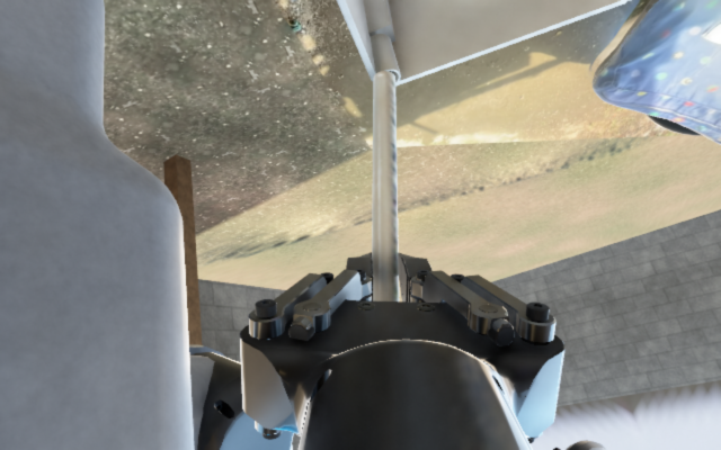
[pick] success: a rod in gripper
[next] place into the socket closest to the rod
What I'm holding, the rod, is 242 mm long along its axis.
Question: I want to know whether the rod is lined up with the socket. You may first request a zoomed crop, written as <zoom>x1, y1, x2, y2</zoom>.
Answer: <zoom>330, 30, 460, 160</zoom>
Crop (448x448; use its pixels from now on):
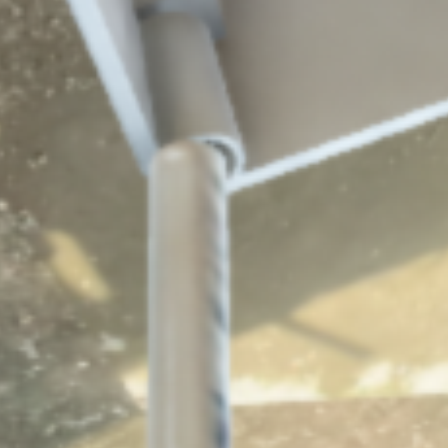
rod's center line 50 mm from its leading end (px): (188, 400)
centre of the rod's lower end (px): (187, 166)
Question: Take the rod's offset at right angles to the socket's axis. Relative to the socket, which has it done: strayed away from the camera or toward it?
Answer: toward
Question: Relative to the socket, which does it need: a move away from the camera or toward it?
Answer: away
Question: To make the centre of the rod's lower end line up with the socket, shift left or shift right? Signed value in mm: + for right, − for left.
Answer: 1.6
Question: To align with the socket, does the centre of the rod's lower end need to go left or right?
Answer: right
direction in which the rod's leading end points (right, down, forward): [0.02, -0.93, 0.36]
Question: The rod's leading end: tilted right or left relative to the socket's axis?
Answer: right
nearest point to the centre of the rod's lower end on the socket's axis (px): (201, 183)
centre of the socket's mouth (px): (197, 169)
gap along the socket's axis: 3.4 mm
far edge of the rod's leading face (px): (194, 191)
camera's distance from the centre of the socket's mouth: 29.7 cm
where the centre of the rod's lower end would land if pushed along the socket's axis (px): (183, 151)
